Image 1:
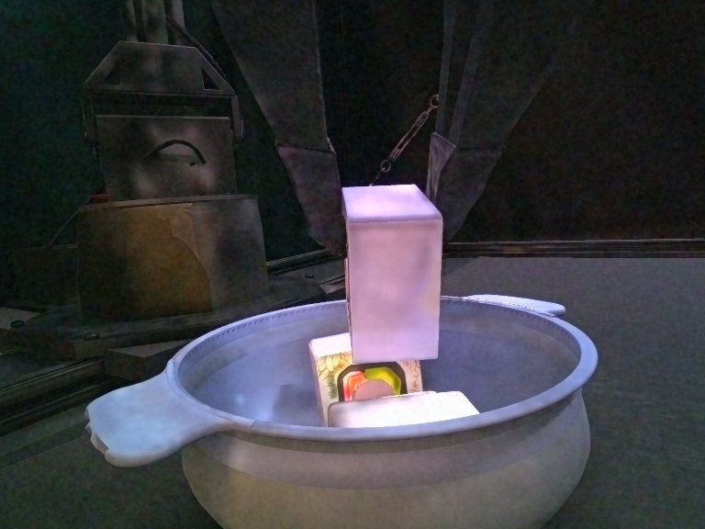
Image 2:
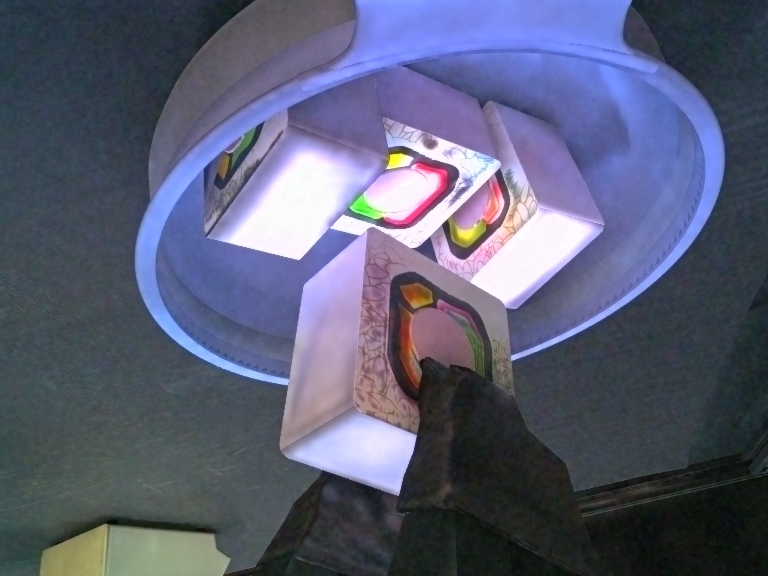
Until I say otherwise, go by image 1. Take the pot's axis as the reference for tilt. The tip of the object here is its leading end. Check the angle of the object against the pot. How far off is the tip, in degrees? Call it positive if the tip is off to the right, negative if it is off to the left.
-3.0°
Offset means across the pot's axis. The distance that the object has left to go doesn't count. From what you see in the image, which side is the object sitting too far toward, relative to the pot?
The right
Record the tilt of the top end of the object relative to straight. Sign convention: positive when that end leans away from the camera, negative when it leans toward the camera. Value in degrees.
-13.2°
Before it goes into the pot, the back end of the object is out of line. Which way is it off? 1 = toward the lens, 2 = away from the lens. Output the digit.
1
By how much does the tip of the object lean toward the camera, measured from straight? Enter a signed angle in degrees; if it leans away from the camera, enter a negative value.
-13.2°
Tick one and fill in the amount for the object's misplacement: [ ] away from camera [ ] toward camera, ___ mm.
Toward camera, 5.5 mm
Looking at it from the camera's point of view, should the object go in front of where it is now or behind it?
behind
